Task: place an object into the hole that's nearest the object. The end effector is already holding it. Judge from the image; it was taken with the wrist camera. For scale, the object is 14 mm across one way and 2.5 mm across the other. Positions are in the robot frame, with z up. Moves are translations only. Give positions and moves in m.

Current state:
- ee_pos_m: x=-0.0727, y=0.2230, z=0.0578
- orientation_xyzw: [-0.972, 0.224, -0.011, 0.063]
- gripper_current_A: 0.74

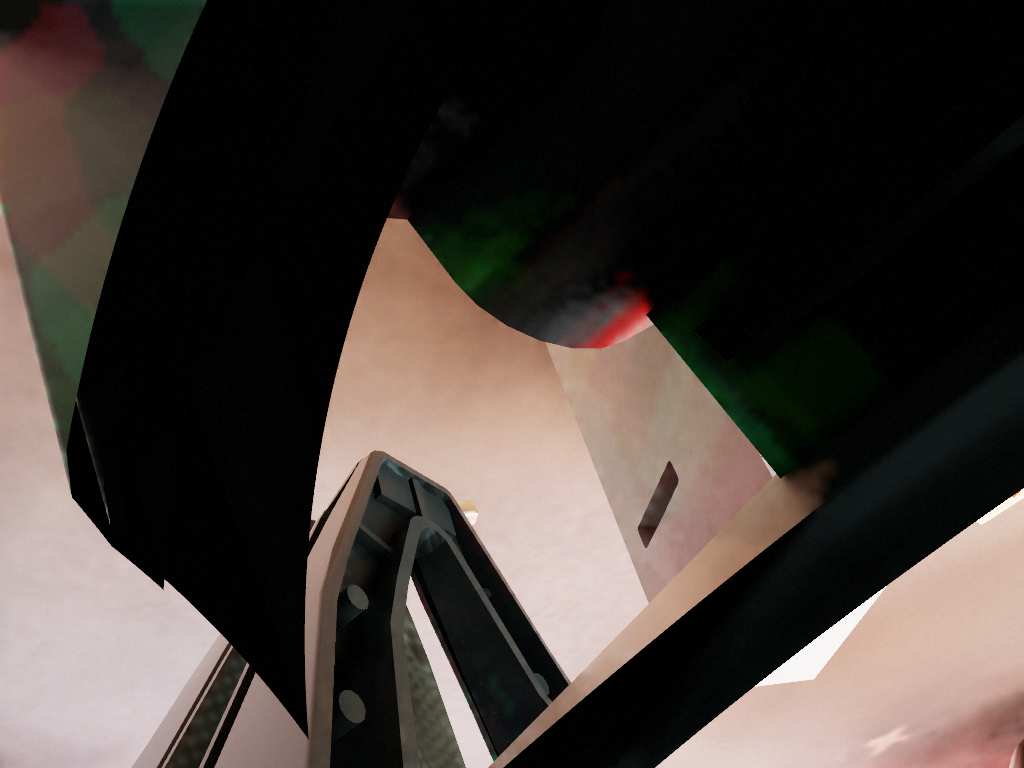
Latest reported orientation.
[-0.972, 0.224, -0.011, 0.063]

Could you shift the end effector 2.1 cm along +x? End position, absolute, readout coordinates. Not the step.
x=-0.0517, y=0.2230, z=0.0578
